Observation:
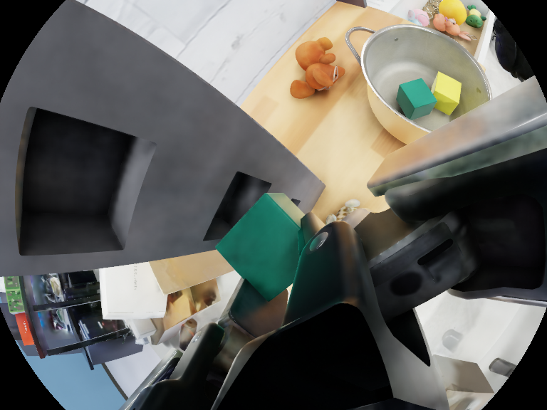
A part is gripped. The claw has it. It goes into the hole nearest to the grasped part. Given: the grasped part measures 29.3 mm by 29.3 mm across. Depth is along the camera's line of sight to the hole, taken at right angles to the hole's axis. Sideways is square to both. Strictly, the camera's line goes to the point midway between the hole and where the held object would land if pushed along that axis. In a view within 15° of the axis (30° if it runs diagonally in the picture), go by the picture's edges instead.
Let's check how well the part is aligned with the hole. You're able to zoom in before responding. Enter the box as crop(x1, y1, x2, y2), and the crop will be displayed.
crop(130, 100, 320, 290)
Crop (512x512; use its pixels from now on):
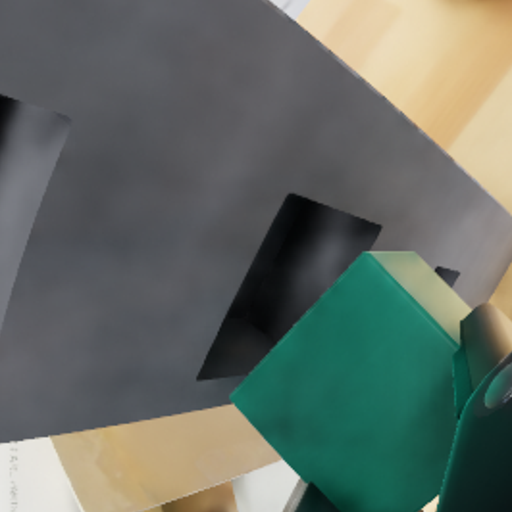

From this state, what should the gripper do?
Tilt the part's tail end 11° up in the image and 15° toward the camera, pivoting on its leading end. Then slide it straight in.

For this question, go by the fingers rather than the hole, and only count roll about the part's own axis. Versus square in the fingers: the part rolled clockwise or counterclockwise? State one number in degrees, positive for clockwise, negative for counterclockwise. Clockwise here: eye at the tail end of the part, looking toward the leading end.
1

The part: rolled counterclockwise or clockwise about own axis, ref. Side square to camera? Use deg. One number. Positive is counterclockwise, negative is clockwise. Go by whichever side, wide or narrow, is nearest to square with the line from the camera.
20

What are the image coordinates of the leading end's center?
(328, 316)

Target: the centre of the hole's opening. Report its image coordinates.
(297, 295)

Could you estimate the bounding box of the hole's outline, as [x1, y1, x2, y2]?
[194, 191, 383, 381]

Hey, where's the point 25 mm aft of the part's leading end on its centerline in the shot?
(440, 432)

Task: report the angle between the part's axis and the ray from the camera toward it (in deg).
80°

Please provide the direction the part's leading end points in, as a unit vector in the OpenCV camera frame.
[-0.69, -0.71, 0.14]

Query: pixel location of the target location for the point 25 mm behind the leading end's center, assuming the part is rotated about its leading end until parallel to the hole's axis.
(460, 409)

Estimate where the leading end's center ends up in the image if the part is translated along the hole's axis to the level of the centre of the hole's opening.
(298, 294)
